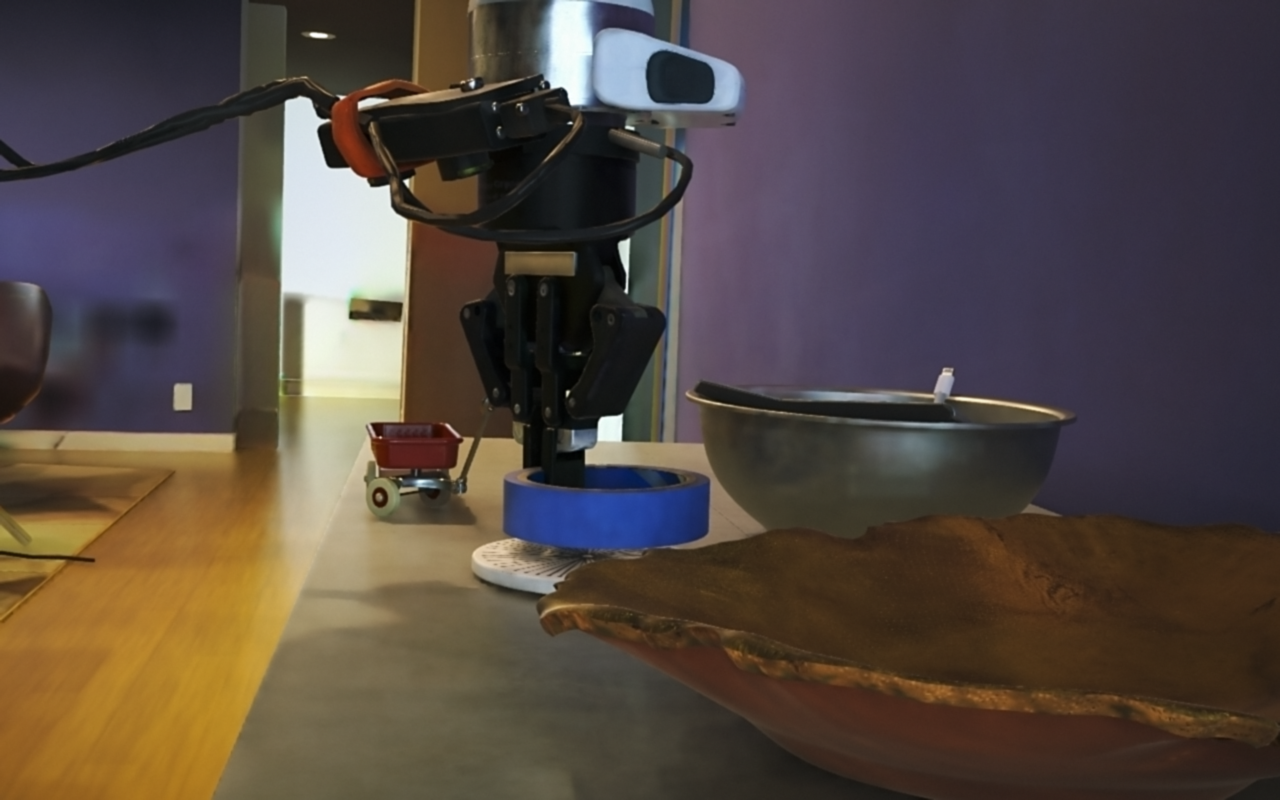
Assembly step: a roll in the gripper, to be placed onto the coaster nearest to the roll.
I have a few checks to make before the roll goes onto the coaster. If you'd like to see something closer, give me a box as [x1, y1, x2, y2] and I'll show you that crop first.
[360, 270, 890, 800]
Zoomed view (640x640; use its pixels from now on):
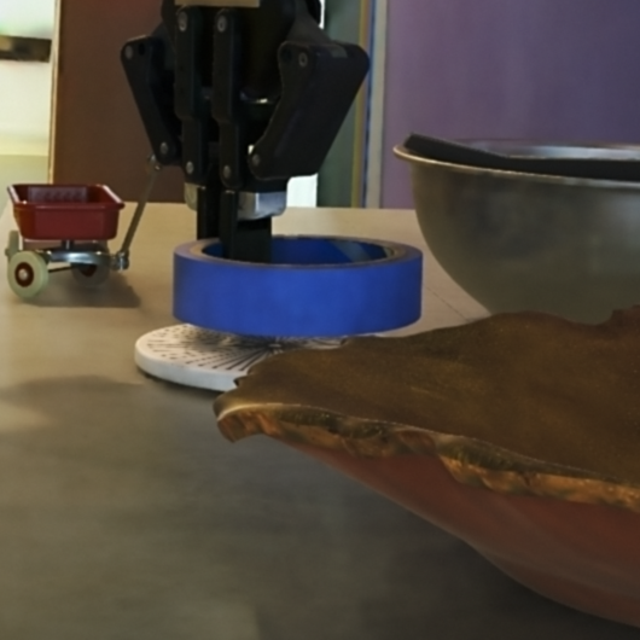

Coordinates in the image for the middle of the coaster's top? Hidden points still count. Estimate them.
x=275, y=345

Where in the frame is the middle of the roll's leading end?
x=297, y=313

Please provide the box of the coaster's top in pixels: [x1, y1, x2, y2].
[137, 319, 415, 376]

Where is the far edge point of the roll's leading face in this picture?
x=297, y=292

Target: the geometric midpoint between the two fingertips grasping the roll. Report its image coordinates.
x=232, y=279

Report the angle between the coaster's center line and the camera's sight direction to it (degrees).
79 degrees

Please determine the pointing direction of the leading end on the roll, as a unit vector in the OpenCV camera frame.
[-0.01, 1.00, 0.08]

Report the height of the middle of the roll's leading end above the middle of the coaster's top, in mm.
9.8 mm

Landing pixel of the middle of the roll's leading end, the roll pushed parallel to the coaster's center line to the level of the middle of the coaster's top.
x=296, y=338

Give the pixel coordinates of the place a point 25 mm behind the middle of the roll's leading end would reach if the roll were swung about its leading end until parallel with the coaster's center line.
x=300, y=248

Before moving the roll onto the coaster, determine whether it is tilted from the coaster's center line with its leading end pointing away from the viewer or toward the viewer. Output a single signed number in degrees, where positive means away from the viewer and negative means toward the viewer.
0

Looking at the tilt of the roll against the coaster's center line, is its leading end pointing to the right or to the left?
right

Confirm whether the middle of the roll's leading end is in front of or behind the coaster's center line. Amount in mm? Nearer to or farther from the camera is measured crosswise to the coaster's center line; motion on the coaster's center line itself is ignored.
Hard to tell from this view: probably between 9.0 mm behind and 19.0 mm behind. I'd look again from closer, or from another side.

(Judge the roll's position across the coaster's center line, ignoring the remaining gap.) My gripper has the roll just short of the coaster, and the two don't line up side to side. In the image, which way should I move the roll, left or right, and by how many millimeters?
Left, 7.5 mm

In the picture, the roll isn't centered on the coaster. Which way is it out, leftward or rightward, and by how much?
Rightward, 7.5 mm
